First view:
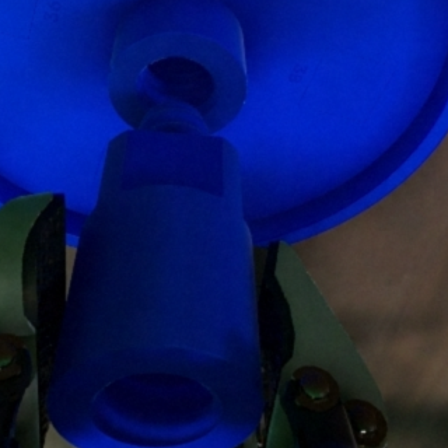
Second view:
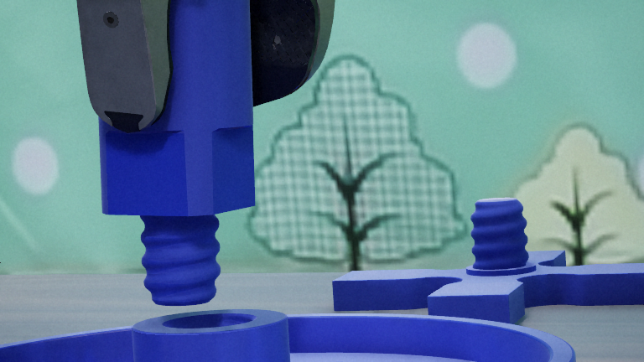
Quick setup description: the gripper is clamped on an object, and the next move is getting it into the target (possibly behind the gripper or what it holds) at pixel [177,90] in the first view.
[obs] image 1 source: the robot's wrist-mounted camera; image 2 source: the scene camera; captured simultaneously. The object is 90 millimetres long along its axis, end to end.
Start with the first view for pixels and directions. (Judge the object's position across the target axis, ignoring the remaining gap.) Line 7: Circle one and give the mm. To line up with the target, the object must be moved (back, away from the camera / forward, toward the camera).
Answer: Forward, toward the camera, 7.6 mm

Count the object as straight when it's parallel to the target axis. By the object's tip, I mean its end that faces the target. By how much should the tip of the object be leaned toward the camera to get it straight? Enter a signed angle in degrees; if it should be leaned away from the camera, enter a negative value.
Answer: 2°
